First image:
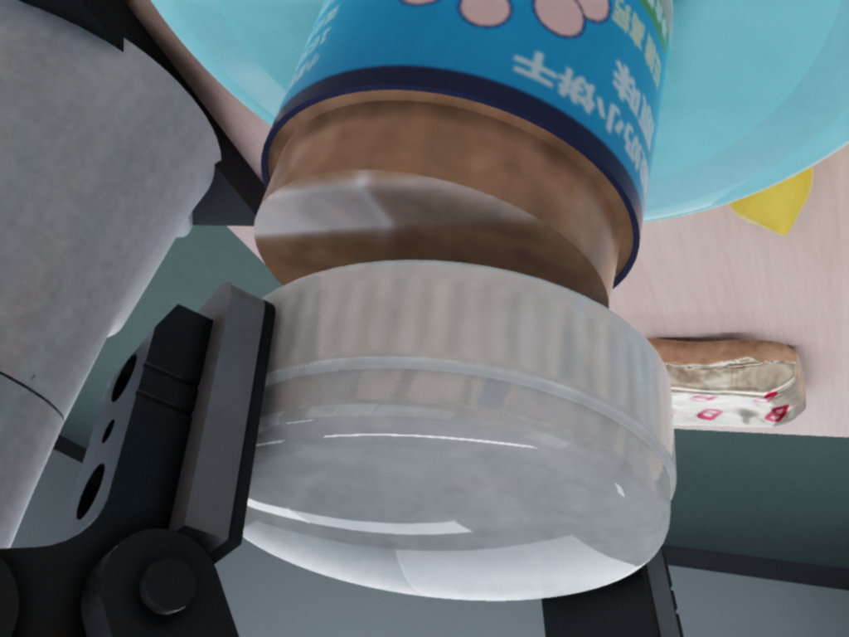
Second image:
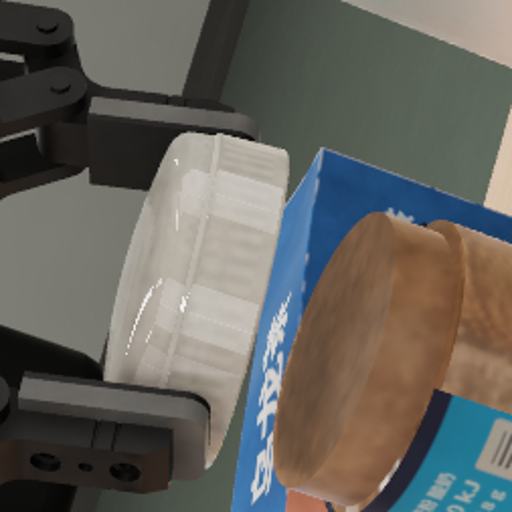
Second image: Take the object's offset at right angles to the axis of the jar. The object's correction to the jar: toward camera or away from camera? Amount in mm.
Toward camera, 7.5 mm.
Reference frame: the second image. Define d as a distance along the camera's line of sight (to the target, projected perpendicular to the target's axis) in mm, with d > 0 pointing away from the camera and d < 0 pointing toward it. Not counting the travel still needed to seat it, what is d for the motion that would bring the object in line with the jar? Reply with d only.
-7.5
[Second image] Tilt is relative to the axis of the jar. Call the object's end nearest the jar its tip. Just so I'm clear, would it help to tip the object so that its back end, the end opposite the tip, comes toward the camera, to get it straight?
Yes
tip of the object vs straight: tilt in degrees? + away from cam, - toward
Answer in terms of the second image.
-9°
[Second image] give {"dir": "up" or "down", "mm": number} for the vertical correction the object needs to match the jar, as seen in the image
{"dir": "down", "mm": 2.0}
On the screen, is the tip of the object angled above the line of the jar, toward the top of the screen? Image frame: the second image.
Yes
